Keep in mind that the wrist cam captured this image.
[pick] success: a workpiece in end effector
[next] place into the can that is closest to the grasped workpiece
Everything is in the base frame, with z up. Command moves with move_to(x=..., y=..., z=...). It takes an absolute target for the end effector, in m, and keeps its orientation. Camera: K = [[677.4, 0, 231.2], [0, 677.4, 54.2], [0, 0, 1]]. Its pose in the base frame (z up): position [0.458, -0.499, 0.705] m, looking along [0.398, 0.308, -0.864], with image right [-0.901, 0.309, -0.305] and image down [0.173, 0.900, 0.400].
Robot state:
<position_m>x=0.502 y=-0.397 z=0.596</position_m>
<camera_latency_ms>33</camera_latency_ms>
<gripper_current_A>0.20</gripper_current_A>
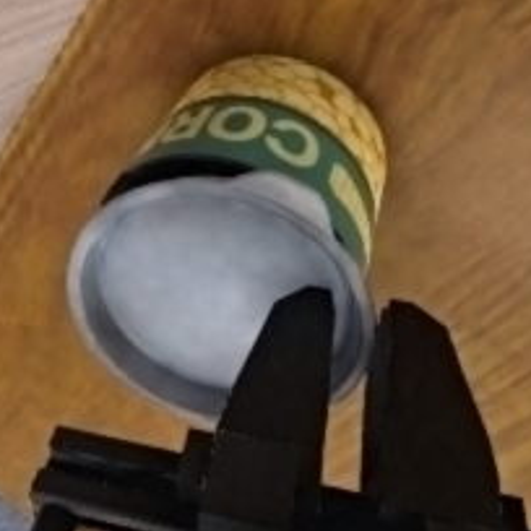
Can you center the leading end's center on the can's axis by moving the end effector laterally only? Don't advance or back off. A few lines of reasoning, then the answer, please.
Now at x=0.502 y=-0.397 z=0.596
Move by x=0.003 y=0.001 z=0.000
x: 0.502 + 0.003 = 0.505
y: -0.397 + 0.001 = -0.396
z: 0.596 + 0.000 = 0.596
So: move_to(x=0.505, y=-0.396, z=0.596)
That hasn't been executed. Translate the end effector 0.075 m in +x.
move_to(x=0.577, y=-0.397, z=0.596)
